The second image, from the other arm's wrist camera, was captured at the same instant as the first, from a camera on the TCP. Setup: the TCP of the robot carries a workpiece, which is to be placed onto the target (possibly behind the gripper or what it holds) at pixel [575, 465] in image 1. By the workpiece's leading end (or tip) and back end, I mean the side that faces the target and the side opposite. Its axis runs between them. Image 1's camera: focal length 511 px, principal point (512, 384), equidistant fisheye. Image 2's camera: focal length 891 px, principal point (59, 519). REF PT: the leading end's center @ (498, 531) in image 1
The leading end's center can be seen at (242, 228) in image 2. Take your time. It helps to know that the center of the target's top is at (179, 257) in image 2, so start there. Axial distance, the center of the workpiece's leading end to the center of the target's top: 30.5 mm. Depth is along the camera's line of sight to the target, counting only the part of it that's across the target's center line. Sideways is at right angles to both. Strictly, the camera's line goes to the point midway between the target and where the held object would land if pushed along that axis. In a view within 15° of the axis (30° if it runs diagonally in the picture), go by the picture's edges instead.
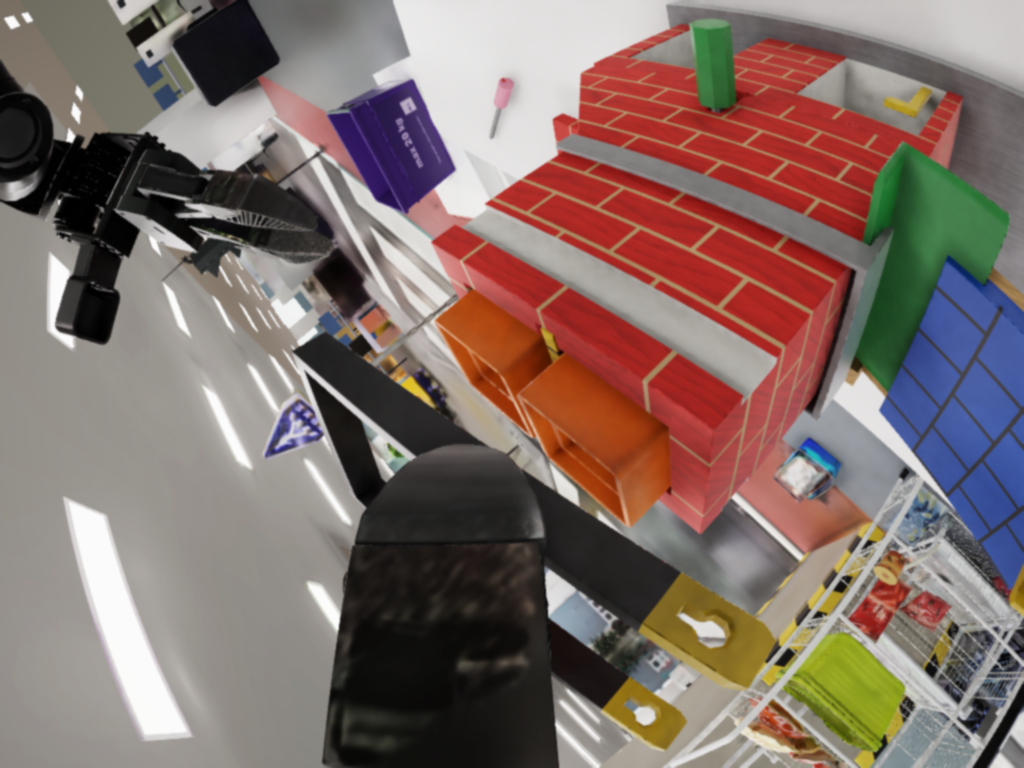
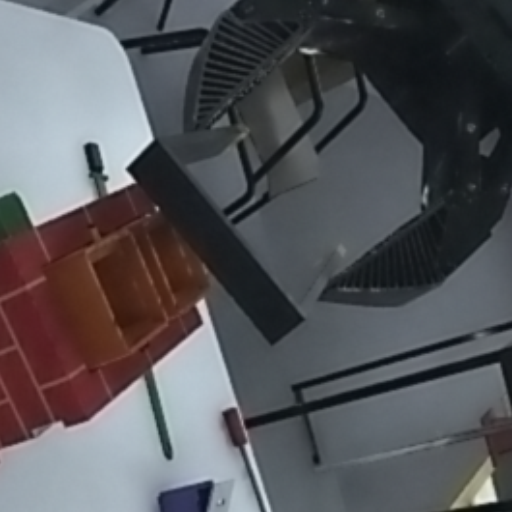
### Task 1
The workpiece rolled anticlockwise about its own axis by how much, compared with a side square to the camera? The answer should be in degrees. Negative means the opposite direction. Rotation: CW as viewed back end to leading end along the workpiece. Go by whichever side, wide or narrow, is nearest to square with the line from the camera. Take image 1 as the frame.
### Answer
27

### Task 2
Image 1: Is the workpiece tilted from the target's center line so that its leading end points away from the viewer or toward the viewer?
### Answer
away

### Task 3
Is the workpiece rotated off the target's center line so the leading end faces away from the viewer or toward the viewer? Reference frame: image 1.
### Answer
away

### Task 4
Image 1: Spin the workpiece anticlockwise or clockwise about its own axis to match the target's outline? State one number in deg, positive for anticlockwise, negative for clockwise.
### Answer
0
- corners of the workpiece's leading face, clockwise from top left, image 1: (326, 330), (782, 632), (687, 720), (375, 476)
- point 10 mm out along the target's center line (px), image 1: (551, 487)
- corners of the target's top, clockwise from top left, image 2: (138, 219), (179, 199), (215, 290), (180, 318)
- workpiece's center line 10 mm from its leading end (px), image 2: (262, 211)
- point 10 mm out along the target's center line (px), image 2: (199, 248)
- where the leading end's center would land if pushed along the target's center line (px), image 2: (178, 256)
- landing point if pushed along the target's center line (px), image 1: (573, 463)
